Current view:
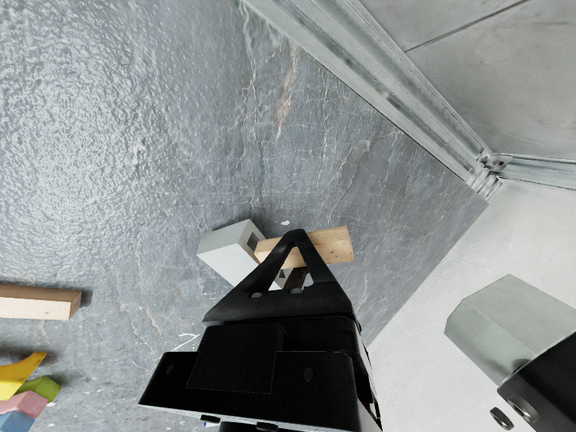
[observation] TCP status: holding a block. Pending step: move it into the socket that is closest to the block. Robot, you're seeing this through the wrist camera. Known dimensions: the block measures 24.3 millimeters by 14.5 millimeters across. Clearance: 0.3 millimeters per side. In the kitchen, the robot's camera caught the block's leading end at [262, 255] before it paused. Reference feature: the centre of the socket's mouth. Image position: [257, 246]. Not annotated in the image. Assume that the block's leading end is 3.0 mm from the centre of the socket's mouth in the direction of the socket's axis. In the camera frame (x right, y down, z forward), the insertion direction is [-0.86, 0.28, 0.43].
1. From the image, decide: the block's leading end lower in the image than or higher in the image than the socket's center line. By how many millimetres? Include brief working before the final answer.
Leading end at [262, 255], socket at [257, 246]
Gap along the axis ≈ 3.0 mm
Pushed straight in, it lands at [259, 256]
Its miss has a component of 10.0 px down in the image
Scale that way ≈ 1.13 px/mm
Offset = 10.0 / 1.13 = 8.8 mm
Answer: 8.8 mm lower

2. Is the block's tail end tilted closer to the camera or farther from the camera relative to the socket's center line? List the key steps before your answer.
If it were straight, the block would be seen about 54° from end-on
It's seen about 60° from end-on
Its tail end leans 60 - 54 = 6° farther from the camera, so its leading end points closer to the camera
Answer: farther

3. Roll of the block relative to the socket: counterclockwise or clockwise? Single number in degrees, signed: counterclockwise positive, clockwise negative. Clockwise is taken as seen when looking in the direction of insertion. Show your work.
Across its leading end, its midline runs from [260, 262] to [264, 249]
Matched to the socket, that would run from [260, 262] to [264, 249]
So it's rolled about 0°
Answer: 0
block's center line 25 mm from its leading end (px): [288, 252]
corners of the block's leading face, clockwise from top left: [258, 240], [269, 257], [266, 271], [253, 253]
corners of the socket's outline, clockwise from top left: [252, 231], [267, 248], [263, 261], [246, 244]
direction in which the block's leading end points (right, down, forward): [-0.92, 0.20, 0.34]
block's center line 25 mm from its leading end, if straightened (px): [286, 250]
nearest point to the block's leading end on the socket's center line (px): [260, 245]
